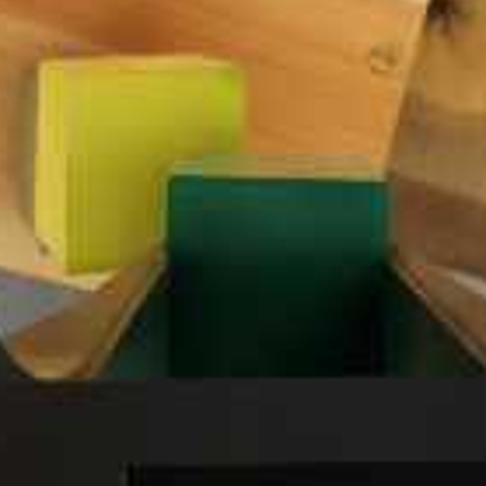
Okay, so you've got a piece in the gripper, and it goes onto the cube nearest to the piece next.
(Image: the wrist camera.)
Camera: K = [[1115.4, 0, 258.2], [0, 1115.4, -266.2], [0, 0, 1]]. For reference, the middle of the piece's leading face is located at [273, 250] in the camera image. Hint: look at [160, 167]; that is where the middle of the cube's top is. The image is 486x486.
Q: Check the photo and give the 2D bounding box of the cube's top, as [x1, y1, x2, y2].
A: [63, 66, 249, 279]
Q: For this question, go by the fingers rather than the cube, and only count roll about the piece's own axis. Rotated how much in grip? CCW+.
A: -2°
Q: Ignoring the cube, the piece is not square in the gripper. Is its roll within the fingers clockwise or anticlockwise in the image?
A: Clockwise
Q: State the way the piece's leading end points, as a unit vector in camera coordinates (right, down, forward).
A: [0.00, 0.24, 0.97]
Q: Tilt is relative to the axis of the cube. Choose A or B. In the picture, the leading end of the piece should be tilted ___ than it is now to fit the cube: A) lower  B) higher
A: B
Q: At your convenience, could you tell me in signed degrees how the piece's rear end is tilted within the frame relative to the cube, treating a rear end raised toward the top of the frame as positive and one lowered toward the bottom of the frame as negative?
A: +3°
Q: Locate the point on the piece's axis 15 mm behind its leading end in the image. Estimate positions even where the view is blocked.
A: [274, 273]
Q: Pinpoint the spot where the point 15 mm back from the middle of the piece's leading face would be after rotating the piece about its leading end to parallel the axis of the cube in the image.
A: [311, 277]
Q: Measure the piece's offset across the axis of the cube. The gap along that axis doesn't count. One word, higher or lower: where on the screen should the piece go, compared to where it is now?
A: higher
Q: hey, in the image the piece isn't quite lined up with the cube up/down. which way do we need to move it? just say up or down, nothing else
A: up
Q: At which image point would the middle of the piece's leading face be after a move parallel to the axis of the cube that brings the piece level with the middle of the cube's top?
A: [254, 236]
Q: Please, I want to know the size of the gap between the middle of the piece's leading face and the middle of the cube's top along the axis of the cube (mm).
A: 9 mm
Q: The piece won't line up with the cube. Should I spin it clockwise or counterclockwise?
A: Spin it 2° counterclockwise.
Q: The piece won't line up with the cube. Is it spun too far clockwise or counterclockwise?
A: It's spun 2° too far clockwise.
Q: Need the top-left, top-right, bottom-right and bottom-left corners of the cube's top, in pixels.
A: [68, 74], [248, 66], [249, 259], [63, 279]
